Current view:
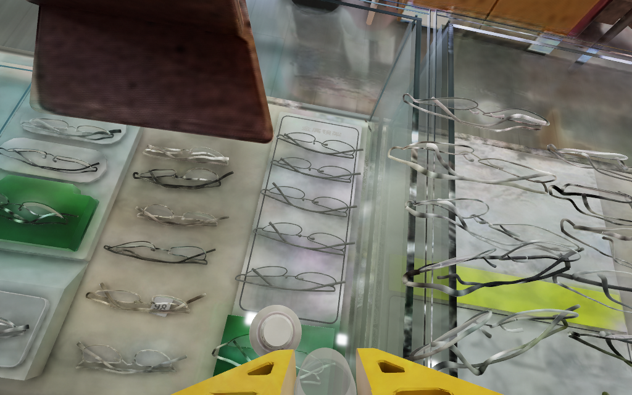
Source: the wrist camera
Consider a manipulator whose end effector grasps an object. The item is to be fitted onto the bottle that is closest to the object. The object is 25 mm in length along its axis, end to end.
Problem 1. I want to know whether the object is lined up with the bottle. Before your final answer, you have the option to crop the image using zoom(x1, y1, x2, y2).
zoom(240, 245, 390, 395)
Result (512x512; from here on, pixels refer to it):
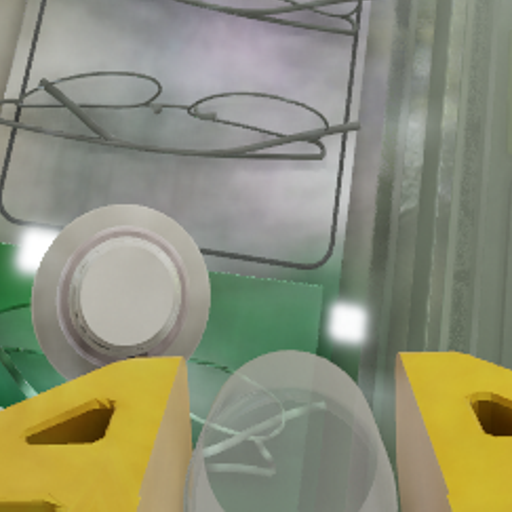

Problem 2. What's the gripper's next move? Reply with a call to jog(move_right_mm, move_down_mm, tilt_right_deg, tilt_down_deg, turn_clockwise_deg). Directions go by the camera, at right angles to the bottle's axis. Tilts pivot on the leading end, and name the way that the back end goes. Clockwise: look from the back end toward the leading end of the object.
jog(-15.7, -13.6, 8, -3, 0)
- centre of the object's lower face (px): (290, 446)
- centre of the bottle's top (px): (126, 294)
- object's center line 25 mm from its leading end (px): (289, 506)
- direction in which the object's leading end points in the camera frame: [0.03, 0.33, 0.94]
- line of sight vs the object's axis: 8.9 degrees
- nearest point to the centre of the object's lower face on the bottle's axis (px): (128, 289)
